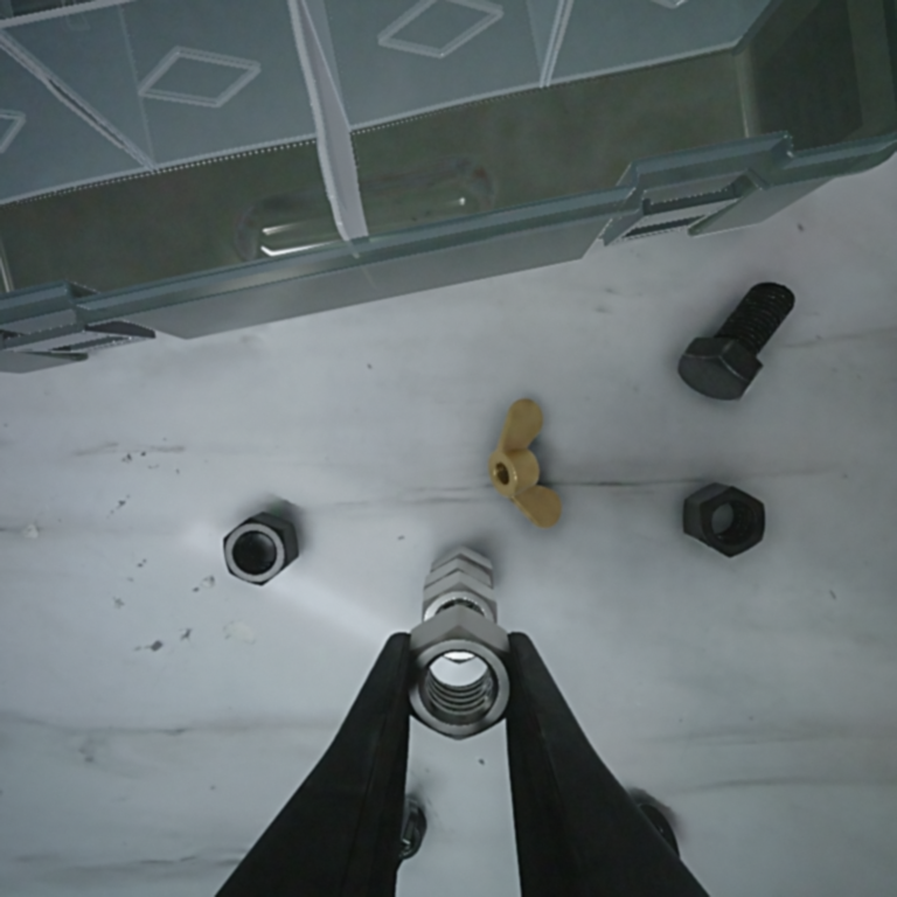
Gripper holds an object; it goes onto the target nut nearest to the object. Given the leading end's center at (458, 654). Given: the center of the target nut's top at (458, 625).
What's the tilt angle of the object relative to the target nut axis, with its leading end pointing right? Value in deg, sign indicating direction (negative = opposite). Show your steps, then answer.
Leading end at (458, 654)
10 mm back along its center line: (458, 681)
If it were straight, that would be at (458, 680)
The difference has a component of 0.3 px left
At about 4.58 px/mm, that's 0.3 / 4.58 = 0.1 mm
Its rear end leans asin(0.1 / 10) = 1° that way, so its leading end points right
Answer: 1
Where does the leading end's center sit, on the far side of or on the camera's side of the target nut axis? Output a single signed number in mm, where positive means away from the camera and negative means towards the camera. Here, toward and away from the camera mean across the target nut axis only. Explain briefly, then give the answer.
Leading end at (458, 654), target nut at (458, 625)
Gap along the axis ≈ 27.7 mm
Pushed straight on, it lands at (458, 604)
Its miss has a component of 21.1 px towards the camera
Scale that way ≈ 3.14 px/mm
Offset = 21.1 / 3.14 = 6.7 mm
Answer: -6.7
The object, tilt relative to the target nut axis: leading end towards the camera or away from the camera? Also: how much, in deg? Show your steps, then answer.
If it were straight, the object would be seen about 30° from end-on
It's seen about 32° from end-on
Its rear end leans 32 - 30 = 2° away from the camera, so its leading end points towards the camera
Answer: 2 degrees towards
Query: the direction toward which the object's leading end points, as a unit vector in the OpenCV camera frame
[0.03, -0.10, 1.00]
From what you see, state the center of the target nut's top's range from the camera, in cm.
14.0 cm
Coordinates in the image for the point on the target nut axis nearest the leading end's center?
(459, 681)
